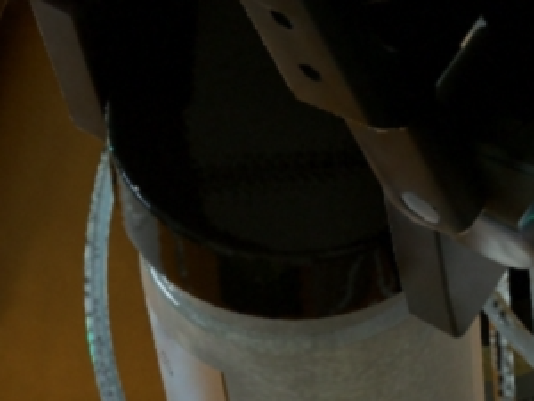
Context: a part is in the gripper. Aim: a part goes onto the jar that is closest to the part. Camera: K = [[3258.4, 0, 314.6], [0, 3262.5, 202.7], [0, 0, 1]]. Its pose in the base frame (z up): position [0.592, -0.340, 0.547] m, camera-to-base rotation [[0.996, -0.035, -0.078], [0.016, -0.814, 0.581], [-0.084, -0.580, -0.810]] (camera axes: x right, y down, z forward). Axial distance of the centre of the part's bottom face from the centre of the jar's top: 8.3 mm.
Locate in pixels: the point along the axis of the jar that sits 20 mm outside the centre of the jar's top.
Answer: [286, 107]
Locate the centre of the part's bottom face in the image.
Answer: [295, 168]
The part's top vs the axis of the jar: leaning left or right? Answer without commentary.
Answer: right
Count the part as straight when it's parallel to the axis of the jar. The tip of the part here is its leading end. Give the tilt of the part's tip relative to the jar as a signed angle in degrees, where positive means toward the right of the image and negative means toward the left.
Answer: -4°
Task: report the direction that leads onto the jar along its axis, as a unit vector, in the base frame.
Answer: [0.00, 0.00, -1.00]
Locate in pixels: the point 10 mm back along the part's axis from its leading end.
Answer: [294, 119]
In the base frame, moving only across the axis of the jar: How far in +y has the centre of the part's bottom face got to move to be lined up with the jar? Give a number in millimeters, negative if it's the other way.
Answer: 0.5
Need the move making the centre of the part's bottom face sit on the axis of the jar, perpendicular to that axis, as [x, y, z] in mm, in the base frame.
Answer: [-0.1, 0.5, 0.0]
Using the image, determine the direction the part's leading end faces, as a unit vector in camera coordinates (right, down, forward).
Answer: [0.01, 0.59, 0.81]
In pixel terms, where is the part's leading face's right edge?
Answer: [477, 149]
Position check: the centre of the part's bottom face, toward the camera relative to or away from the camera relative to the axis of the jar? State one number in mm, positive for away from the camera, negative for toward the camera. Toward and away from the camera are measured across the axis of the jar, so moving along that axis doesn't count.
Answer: -0.5
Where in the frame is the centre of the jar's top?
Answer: [300, 204]
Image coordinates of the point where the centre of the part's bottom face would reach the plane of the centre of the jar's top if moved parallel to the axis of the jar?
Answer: [301, 207]
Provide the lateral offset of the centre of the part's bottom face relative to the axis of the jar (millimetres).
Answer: 0.5
